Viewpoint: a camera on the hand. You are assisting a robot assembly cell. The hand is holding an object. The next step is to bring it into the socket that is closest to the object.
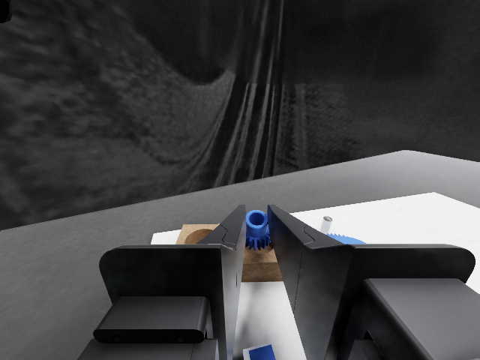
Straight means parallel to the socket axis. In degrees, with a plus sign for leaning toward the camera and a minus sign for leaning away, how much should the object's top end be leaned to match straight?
-15°

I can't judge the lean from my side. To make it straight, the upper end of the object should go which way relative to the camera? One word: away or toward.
away
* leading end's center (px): (255, 236)
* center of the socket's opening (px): (257, 240)
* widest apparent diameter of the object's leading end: 31 px
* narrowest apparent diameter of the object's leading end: 27 px
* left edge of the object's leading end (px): (240, 234)
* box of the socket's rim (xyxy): [240, 228, 275, 253]
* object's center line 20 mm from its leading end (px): (256, 219)
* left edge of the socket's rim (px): (240, 237)
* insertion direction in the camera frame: [-0.03, 0.91, 0.40]
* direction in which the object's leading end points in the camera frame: [0.02, 0.78, 0.62]
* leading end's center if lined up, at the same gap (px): (258, 236)
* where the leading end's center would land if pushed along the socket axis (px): (255, 239)
